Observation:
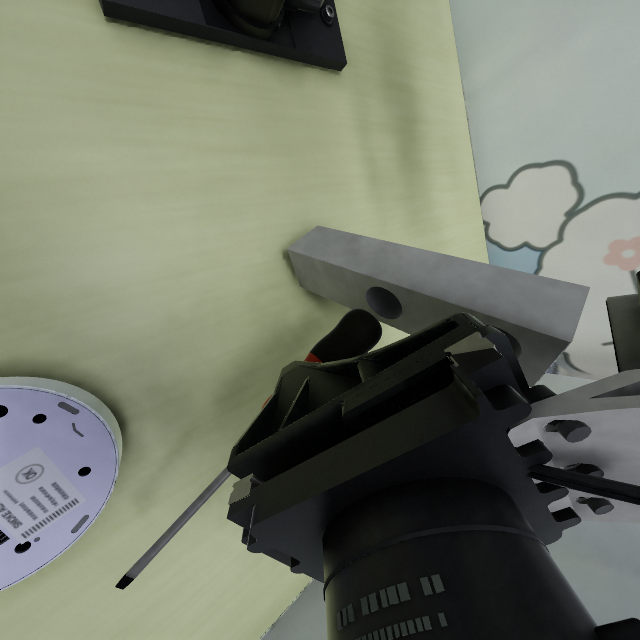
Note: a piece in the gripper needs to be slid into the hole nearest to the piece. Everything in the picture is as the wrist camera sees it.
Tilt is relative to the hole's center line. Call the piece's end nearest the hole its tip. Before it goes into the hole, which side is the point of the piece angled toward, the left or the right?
It's angled toward the right.
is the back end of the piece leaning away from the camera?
yes
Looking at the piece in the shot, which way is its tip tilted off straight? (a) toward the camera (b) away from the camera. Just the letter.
a
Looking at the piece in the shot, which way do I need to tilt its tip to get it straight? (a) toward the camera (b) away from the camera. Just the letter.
b
